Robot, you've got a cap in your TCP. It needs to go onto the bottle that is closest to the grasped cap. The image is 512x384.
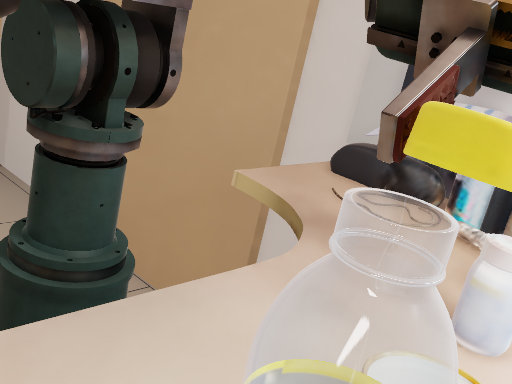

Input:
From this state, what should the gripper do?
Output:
Swing the cap's top 3° to the left and 11° toward the viewer, pivoting on its lower end. Move the cap 16 mm to the left and 4 mm away from the viewer. Then push it straight on.
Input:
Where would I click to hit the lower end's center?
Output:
[467, 175]
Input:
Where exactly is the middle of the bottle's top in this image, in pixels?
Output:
[401, 209]
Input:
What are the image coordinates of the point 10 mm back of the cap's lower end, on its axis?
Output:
[480, 143]
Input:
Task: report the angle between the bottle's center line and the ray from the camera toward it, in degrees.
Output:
74
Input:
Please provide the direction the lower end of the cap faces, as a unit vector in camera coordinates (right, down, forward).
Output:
[-0.33, 0.93, 0.15]
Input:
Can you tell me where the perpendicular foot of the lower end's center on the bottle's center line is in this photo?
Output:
[417, 158]
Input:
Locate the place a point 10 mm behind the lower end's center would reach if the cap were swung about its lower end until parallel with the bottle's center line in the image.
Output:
[478, 143]
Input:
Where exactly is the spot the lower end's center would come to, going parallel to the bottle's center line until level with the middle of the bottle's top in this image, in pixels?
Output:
[450, 228]
